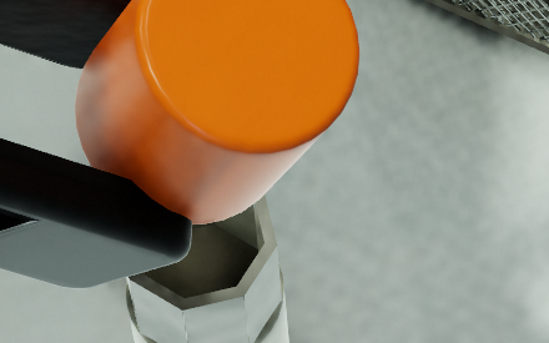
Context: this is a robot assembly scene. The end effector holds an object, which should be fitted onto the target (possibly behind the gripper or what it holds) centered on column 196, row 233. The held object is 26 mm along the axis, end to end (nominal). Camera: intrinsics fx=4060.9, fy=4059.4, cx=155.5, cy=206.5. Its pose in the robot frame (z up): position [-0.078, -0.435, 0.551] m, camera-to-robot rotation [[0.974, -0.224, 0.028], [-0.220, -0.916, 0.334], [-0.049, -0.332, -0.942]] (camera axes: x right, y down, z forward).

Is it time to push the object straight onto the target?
No. Tilt the object's top 18 degrees left and 3 degrees away from the camera, pivoting on its lower end. Then push it straight on.
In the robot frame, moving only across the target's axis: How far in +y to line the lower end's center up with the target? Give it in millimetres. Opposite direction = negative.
+0.1
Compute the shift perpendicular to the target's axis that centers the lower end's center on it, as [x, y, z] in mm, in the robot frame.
[0.3, 0.1, 0.0]
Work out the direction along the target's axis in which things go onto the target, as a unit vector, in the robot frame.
[0.00, 0.00, -1.00]
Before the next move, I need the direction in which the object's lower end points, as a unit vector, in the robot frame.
[-0.31, 0.09, -0.95]
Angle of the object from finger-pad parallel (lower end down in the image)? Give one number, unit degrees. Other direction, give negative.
+1
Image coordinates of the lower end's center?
(180, 121)
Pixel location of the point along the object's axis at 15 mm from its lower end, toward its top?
(219, 75)
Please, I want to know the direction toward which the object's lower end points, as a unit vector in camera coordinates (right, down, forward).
[-0.27, 0.30, 0.91]
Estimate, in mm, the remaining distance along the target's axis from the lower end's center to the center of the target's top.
38.1 mm
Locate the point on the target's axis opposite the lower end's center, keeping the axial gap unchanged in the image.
(182, 120)
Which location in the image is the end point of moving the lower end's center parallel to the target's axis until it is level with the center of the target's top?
(194, 234)
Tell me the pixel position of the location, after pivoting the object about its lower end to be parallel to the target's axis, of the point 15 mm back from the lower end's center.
(173, 71)
